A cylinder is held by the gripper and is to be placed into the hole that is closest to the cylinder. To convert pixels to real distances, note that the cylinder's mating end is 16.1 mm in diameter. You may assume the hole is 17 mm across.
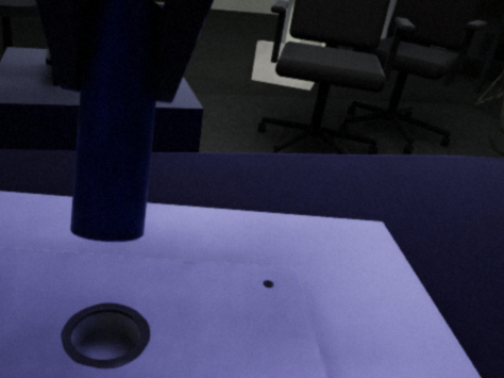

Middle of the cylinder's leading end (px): (107, 233)
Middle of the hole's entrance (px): (106, 333)
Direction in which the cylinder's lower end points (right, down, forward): [-0.11, 0.99, 0.13]
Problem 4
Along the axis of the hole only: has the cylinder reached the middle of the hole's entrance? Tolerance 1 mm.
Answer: No
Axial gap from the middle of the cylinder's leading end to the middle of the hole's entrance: 29.8 mm
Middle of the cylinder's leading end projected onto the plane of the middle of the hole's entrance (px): (106, 331)
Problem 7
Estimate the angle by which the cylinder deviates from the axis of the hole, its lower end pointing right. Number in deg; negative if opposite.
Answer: -4
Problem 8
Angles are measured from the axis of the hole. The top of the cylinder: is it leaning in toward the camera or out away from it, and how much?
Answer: Out away from the camera, 21 degrees
